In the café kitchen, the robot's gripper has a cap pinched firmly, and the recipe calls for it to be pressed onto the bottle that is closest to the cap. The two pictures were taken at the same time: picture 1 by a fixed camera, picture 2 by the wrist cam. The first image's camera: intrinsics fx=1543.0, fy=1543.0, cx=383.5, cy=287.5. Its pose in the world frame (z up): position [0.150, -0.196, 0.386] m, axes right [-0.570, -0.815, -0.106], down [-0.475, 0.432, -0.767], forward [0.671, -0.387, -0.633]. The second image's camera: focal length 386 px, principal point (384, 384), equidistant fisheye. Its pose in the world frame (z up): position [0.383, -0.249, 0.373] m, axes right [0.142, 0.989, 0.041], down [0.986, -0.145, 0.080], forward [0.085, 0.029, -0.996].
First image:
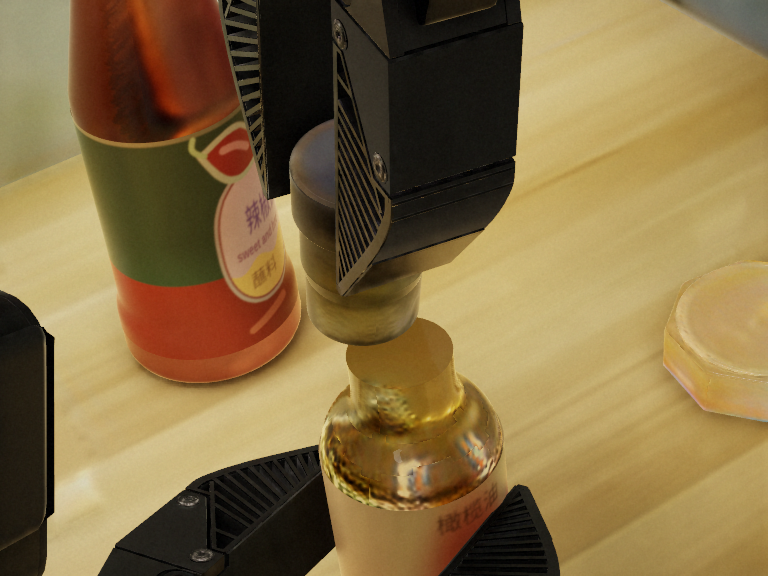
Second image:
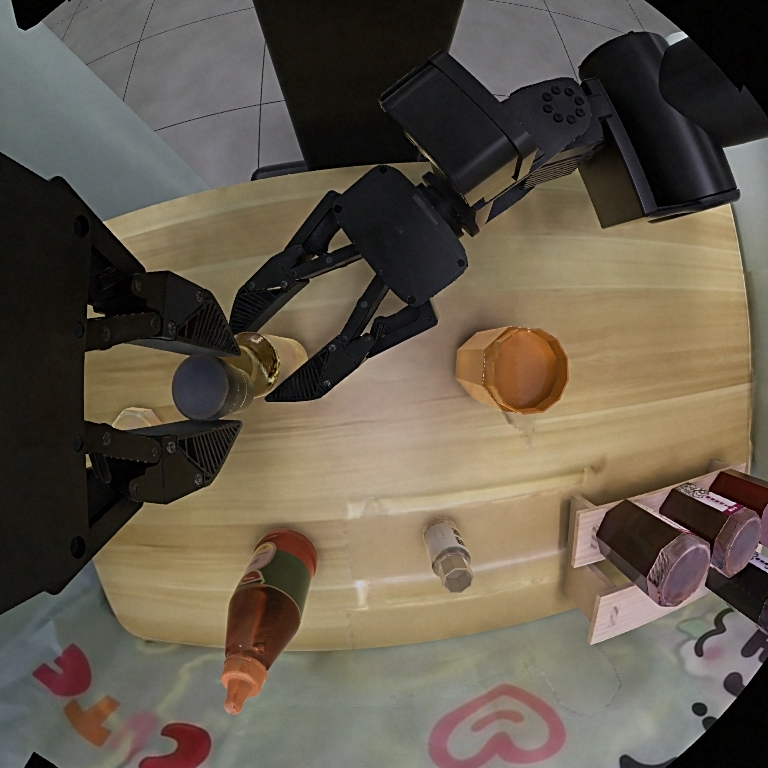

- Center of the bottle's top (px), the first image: (399, 351)
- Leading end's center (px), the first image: (363, 305)
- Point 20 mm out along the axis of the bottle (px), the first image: (390, 284)
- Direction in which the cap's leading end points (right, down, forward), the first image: [-0.01, 0.72, 0.70]
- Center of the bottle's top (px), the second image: (233, 367)
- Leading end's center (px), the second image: (234, 390)
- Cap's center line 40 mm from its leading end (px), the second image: (202, 388)
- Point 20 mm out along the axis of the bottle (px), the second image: (221, 368)
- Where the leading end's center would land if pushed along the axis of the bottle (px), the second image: (237, 390)
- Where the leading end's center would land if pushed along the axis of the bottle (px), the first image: (365, 321)

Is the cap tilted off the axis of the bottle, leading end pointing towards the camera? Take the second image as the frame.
Yes

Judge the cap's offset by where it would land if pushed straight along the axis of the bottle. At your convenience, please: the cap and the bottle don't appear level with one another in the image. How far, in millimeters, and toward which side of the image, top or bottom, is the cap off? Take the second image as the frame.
Toward the bottom, 14 mm
